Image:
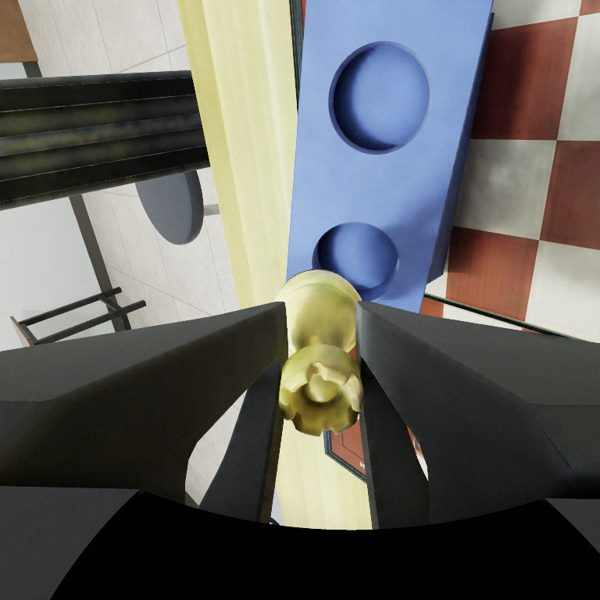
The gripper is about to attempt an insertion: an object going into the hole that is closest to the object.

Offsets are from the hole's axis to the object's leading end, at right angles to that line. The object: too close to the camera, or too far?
Too far
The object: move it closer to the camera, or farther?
Closer
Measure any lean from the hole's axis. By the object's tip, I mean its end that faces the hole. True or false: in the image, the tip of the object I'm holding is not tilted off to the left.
False
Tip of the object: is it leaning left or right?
Left.
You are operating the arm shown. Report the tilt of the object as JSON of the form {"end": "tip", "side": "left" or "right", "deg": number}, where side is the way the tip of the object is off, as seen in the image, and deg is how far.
{"end": "tip", "side": "left", "deg": 10}
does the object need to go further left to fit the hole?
no
